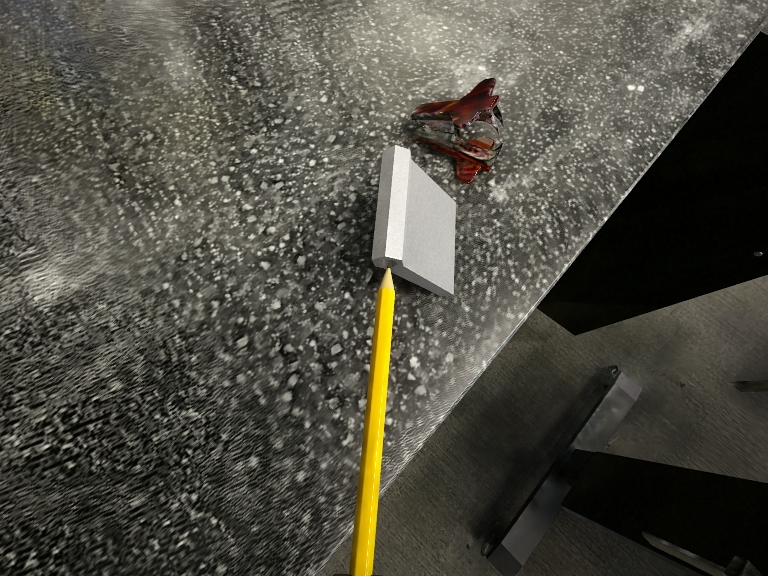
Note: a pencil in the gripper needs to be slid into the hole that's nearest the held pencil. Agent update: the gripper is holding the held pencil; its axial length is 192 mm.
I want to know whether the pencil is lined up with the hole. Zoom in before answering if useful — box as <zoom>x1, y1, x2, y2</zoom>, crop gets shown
<zoom>340, 240, 440, 340</zoom>
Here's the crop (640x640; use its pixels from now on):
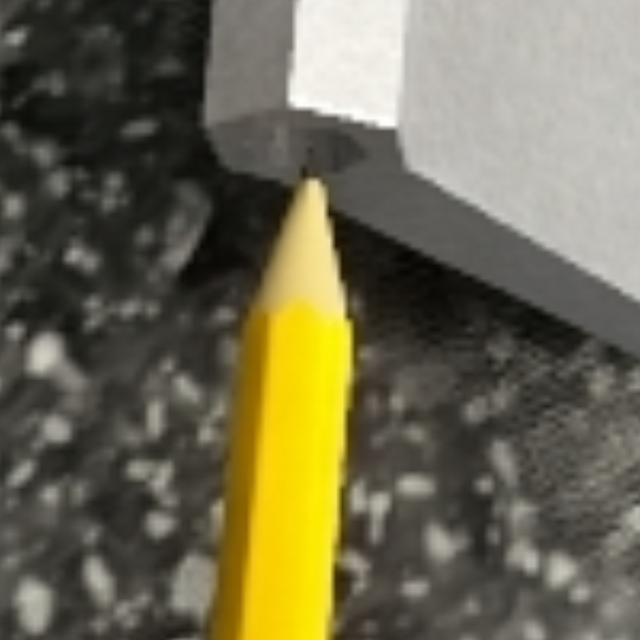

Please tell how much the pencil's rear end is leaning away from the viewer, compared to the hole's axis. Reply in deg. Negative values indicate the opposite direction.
-4.9

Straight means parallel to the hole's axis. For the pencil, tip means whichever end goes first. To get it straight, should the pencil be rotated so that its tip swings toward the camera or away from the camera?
Toward the camera

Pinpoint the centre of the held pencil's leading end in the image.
x=313, y=146

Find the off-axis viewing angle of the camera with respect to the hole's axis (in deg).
67.8

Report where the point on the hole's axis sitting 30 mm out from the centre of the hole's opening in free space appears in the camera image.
x=270, y=565

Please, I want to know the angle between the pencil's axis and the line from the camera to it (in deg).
62.8

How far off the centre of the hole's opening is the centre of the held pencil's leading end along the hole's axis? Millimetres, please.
0.5 mm

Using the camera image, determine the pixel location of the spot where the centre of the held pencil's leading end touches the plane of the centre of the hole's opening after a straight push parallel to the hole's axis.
x=314, y=140

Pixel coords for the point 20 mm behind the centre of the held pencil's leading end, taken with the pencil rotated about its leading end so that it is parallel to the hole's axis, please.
x=289, y=421
